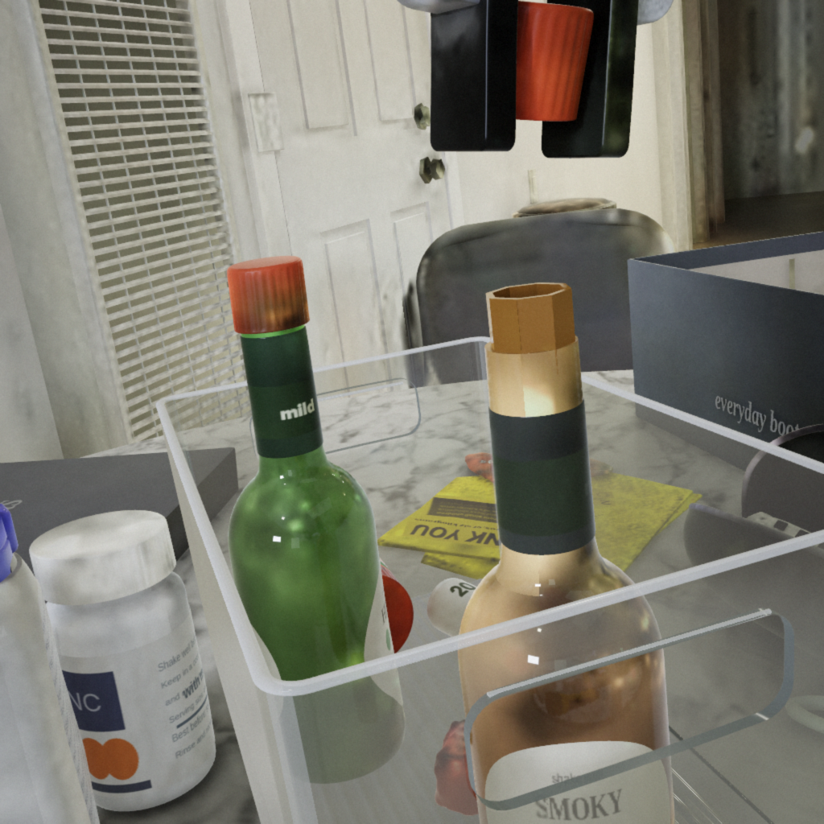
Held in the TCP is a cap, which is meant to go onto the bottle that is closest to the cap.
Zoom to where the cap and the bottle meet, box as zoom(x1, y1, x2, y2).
zoom(260, 0, 760, 500)
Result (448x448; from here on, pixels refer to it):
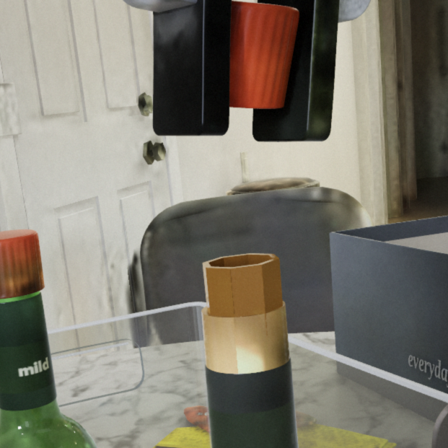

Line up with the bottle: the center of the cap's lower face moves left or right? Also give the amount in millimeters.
left, 1.4 mm

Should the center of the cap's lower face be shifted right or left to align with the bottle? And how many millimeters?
left, 1.4 mm

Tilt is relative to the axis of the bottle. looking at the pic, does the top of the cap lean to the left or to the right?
right

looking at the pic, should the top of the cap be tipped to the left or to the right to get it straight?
left

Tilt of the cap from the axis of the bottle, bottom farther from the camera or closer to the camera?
farther

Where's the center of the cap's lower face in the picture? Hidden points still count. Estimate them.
(232, 103)

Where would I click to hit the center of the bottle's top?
(240, 260)

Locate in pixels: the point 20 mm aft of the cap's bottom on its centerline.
(242, 9)

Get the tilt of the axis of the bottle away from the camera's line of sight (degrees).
80 degrees

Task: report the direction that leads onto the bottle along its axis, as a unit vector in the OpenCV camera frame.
[0.12, 0.95, 0.28]

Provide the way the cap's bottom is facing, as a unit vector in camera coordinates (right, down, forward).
[-0.06, 0.93, 0.37]

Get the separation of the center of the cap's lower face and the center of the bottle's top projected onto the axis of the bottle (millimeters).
36.2 mm

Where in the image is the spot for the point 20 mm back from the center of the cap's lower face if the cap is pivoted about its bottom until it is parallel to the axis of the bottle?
(225, 11)

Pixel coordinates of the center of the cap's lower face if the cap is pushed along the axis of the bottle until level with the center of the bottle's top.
(246, 258)
